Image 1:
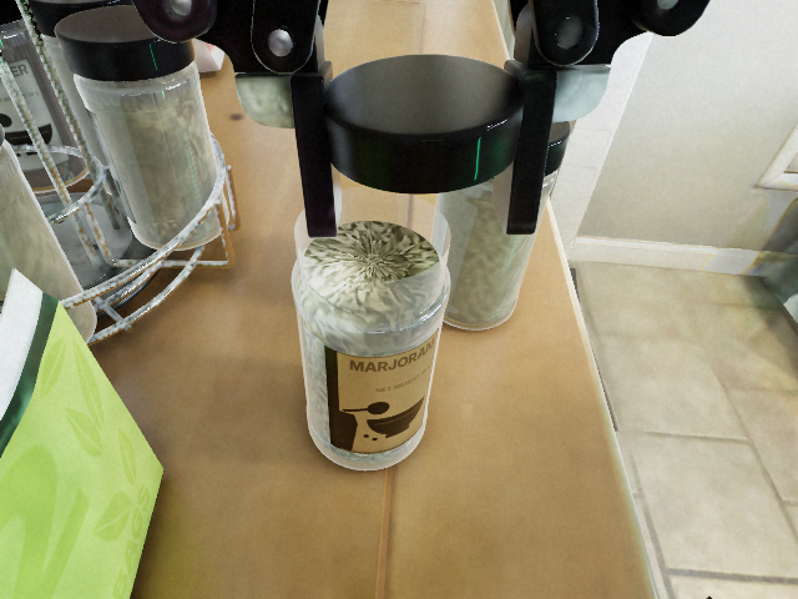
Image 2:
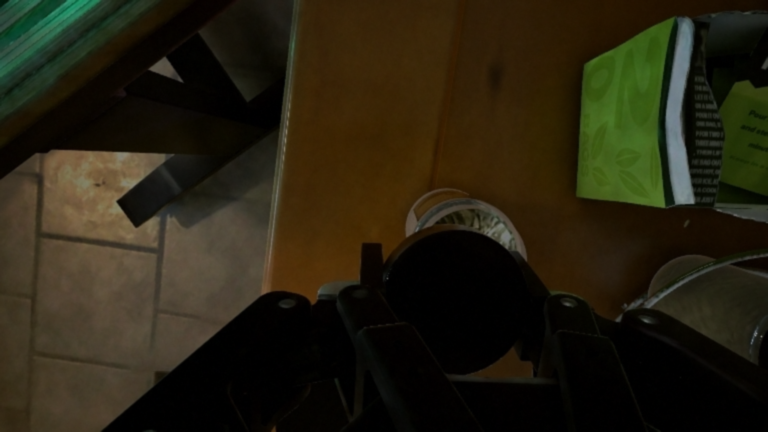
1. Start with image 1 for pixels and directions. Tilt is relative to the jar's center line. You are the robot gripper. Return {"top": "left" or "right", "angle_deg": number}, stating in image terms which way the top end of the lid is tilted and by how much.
{"top": "left", "angle_deg": 6}
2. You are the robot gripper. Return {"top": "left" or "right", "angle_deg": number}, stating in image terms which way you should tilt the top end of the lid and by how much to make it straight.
{"top": "right", "angle_deg": 6}
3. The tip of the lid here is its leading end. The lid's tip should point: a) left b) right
a
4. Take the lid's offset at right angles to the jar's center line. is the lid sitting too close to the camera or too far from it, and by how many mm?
too far from the camera, 6.2 mm
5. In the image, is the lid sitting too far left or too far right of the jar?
Right
